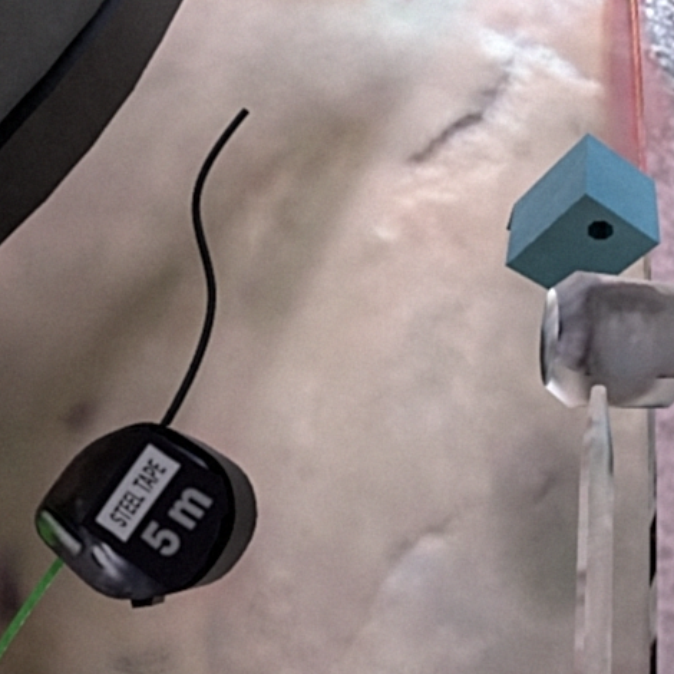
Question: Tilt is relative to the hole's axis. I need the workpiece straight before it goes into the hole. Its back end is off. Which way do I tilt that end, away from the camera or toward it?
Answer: Toward the camera.
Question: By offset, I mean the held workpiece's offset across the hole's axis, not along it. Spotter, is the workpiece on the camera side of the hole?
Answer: Yes
